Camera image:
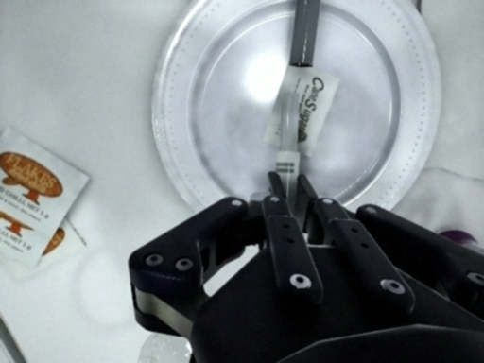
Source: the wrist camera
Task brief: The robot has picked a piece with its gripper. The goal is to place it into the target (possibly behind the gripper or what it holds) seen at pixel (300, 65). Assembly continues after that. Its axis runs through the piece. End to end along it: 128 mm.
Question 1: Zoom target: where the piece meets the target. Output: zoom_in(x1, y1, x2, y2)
zoom_in(200, 10, 340, 150)
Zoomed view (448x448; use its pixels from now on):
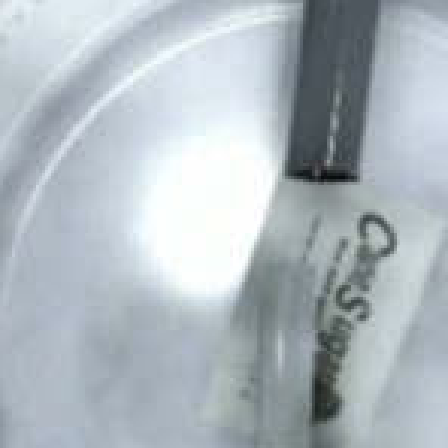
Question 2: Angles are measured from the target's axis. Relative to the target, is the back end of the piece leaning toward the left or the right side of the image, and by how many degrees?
Toward the right side, 4 degrees
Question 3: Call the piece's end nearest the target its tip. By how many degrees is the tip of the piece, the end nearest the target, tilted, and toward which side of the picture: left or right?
4° to the left
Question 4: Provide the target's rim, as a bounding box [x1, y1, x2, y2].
[285, 169, 358, 181]
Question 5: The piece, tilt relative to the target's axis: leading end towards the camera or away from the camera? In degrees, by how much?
away, 15°
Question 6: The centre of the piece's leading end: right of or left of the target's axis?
left
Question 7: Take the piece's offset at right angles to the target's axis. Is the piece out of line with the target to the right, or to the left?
left
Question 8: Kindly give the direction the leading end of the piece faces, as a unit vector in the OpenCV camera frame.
[0.05, -1.00, -0.02]
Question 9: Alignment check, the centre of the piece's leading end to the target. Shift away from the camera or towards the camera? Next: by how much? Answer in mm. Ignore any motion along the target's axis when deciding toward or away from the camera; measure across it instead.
Hard to tell from this view: probably between 9.0 mm towards and 7.0 mm away. A closer look or another angle would help.
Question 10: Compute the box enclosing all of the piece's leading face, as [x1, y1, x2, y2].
[261, 260, 317, 278]
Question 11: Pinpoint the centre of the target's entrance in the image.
[321, 175]
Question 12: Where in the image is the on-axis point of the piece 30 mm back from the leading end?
[281, 423]
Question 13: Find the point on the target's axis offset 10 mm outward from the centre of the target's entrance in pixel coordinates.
[314, 230]
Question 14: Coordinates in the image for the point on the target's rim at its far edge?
[320, 181]
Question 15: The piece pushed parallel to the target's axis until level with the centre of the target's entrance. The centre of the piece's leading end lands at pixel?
[300, 171]
